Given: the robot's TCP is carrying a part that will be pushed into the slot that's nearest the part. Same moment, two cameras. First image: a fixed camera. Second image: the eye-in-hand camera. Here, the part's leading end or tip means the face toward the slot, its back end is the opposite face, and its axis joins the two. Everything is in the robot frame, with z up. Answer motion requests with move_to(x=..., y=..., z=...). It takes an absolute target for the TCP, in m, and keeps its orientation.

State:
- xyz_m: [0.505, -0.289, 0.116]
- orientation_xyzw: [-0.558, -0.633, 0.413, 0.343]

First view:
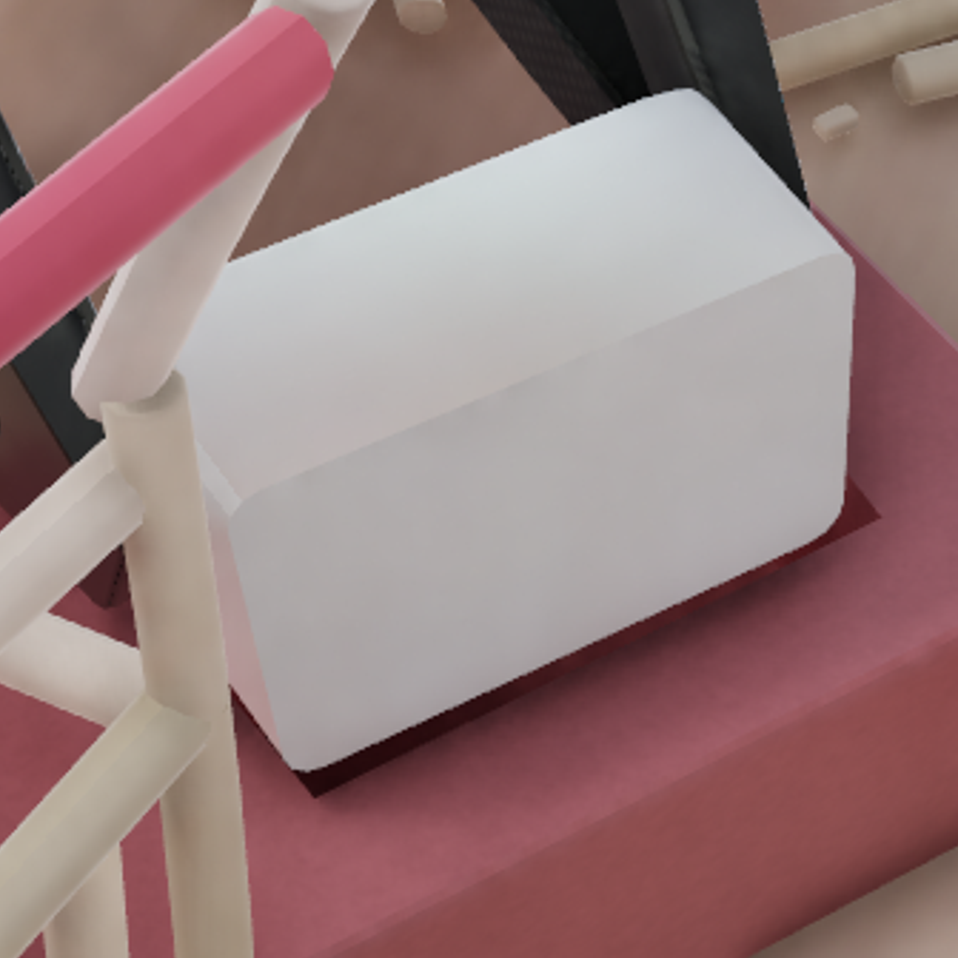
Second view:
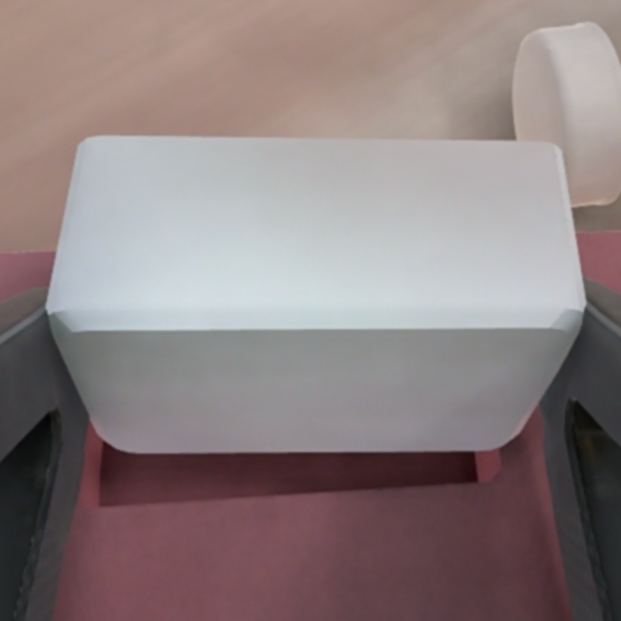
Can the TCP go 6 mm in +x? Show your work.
Now at [0.505, -0.289, 0.116]
Move by [0.006, 0.000, 0.000]
x: 0.505 + 0.006 = 0.511
y: -0.289 + 0.000 = -0.289
z: 0.116 + 0.000 = 0.116
Answer: move_to(x=0.511, y=-0.289, z=0.116)

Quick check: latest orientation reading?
[-0.558, -0.633, 0.413, 0.343]

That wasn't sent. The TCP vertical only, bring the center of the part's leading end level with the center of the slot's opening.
move_to(x=0.505, y=-0.289, z=0.112)
